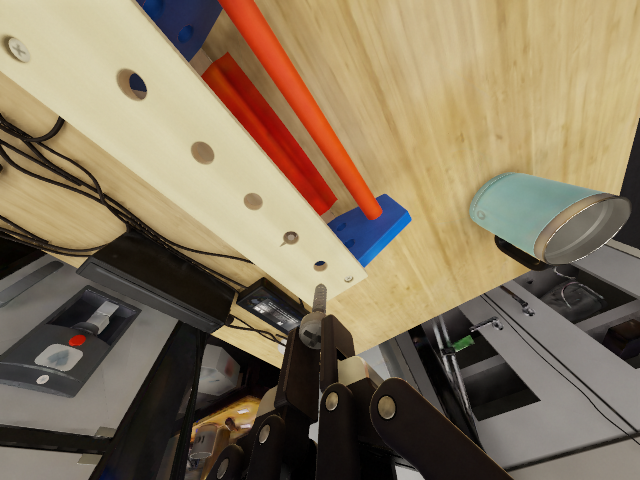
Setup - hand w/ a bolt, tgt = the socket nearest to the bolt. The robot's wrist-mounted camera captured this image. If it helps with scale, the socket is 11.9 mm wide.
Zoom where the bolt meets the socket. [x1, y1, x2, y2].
[260, 230, 360, 330]
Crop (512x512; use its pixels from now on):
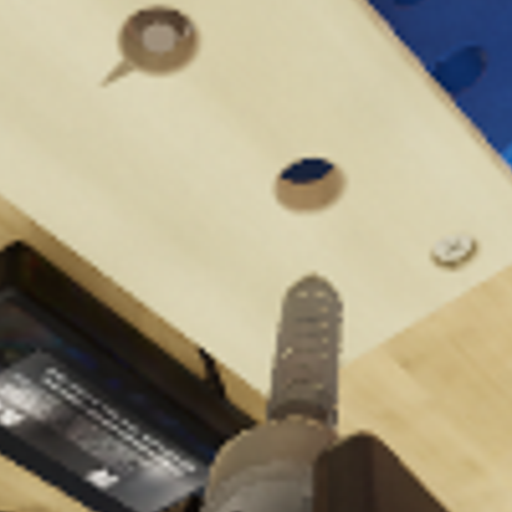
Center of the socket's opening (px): [310, 186]
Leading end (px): [313, 288]
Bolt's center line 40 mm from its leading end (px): [295, 480]
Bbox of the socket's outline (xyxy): [276, 159, 343, 212]
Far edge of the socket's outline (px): [314, 212]
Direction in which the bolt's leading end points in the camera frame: [0.06, -0.32, 0.95]
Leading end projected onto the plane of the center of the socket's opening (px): [293, 173]

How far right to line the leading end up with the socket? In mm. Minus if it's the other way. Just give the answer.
3

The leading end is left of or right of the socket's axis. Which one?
Left

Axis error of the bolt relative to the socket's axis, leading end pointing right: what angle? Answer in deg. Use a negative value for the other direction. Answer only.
8

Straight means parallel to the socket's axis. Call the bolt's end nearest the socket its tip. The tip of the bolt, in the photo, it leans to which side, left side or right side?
right

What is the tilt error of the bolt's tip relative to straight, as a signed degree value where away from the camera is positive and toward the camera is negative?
+15°

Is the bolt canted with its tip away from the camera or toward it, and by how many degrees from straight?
Tip away from the camera, 15°

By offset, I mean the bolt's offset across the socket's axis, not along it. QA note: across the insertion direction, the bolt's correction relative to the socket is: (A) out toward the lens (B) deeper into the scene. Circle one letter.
B

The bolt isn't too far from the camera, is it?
No, it isn't.
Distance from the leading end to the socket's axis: 4 mm
